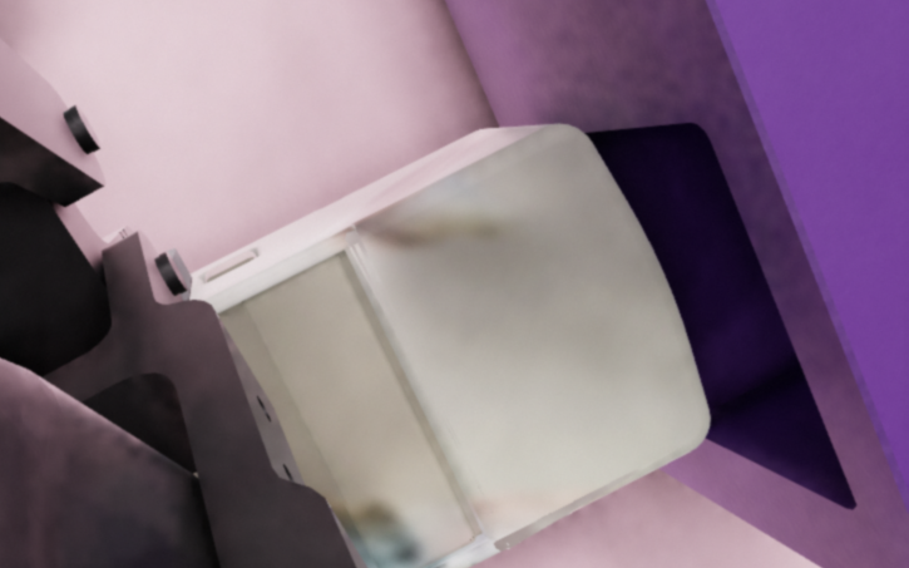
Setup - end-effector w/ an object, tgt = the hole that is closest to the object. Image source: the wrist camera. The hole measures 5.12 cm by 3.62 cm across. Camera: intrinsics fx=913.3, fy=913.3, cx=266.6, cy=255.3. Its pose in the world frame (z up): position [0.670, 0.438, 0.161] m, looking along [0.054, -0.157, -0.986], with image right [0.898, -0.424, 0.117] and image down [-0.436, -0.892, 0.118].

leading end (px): (611, 257)
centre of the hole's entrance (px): (695, 302)
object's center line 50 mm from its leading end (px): (313, 409)
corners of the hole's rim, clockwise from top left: (564, 134), (702, 121), (861, 515), (689, 430)
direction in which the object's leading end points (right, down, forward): [0.89, -0.45, 0.02]
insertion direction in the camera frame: [0.90, -0.44, 0.05]
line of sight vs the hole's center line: 66°
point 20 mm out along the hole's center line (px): (564, 368)
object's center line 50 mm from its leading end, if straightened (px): (312, 406)
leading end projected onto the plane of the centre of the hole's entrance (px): (624, 251)

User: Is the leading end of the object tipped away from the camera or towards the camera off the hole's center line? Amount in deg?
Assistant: towards, 2°

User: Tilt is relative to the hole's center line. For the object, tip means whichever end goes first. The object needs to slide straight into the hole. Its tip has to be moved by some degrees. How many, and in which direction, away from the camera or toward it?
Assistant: 2 degrees, away from the camera.

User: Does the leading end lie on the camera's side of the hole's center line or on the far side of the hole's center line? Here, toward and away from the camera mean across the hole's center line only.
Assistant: far side

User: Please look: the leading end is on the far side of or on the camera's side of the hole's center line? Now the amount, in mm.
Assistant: far side, 11.5 mm

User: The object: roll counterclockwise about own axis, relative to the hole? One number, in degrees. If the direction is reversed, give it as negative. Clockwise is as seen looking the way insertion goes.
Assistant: -1

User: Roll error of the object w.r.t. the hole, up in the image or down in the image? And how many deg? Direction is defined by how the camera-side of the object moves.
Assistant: down, 1°

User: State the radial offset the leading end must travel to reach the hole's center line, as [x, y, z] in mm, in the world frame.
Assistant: [0.0, -5.9, 14.6]

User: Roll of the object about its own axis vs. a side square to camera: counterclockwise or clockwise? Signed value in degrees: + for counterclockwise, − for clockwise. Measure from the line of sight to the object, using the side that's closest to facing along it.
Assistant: -18

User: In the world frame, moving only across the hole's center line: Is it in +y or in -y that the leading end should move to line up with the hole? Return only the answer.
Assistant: -y

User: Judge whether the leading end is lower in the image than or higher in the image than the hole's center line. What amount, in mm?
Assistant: higher, 10.7 mm
